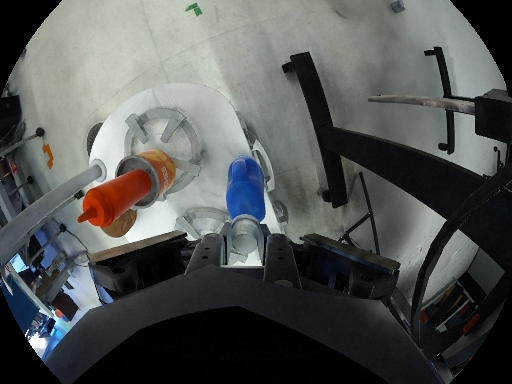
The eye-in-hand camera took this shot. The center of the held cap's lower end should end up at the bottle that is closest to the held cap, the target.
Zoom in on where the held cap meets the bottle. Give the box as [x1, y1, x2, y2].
[200, 170, 300, 270]
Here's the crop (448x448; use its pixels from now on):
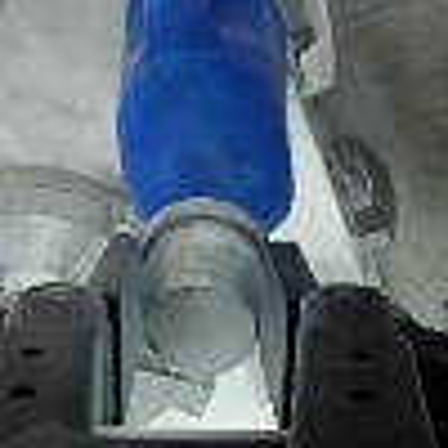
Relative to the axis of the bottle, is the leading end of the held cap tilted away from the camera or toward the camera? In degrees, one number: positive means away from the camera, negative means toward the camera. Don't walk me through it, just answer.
3
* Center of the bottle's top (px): (203, 193)
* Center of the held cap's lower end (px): (203, 256)
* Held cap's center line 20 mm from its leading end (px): (201, 318)
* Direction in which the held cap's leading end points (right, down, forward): [-0.03, -0.35, 0.93]
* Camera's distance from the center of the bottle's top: 17.9 cm
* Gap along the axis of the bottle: 23.4 mm
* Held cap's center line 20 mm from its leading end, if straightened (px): (203, 323)
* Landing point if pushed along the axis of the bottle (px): (203, 194)
